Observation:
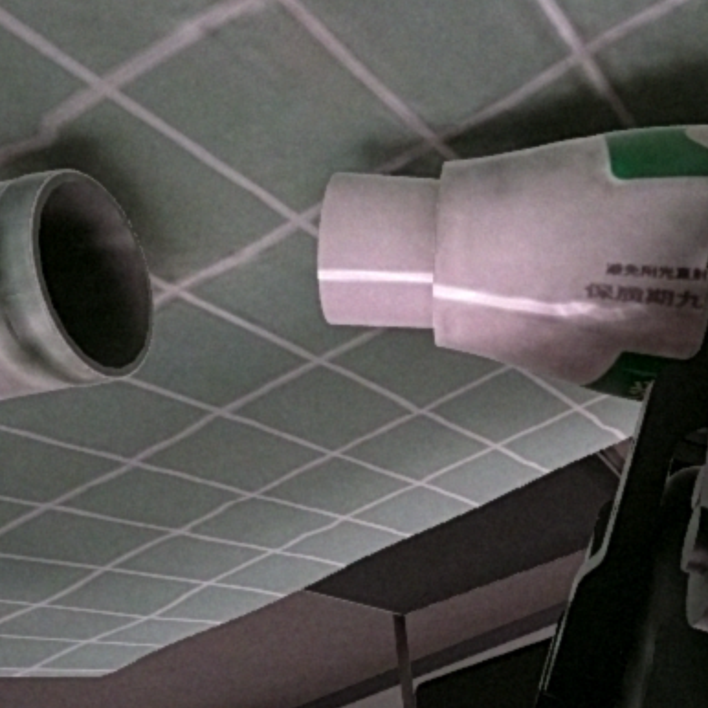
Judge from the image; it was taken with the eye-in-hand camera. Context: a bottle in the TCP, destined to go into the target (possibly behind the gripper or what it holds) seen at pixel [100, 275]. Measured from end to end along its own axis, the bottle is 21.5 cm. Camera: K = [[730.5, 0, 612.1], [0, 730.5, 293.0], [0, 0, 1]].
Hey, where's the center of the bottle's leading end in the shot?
[335, 248]

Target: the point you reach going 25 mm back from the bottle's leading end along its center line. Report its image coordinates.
[464, 255]

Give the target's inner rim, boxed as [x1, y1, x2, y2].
[39, 181, 149, 367]

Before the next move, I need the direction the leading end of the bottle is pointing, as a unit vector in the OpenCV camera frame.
[-0.99, -0.05, -0.16]

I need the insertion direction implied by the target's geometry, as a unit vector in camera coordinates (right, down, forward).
[-0.97, 0.19, -0.15]

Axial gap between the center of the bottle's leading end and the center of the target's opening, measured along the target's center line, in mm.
38.2 mm

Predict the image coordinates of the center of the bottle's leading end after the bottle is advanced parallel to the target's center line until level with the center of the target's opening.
[129, 285]

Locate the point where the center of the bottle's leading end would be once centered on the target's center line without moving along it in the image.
[322, 236]

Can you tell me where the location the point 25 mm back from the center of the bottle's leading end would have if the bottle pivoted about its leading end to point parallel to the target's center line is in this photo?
[462, 226]

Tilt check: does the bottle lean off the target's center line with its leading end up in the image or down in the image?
Up

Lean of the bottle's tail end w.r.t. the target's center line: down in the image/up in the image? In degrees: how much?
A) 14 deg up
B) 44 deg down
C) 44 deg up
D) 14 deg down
D

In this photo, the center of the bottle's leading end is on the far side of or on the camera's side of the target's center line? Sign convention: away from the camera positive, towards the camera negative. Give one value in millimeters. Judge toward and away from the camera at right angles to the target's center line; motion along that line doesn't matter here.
9.4

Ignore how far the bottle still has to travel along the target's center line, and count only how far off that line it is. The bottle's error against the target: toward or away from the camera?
Away

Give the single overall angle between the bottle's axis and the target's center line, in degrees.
14

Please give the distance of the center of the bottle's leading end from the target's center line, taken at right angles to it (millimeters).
9.8
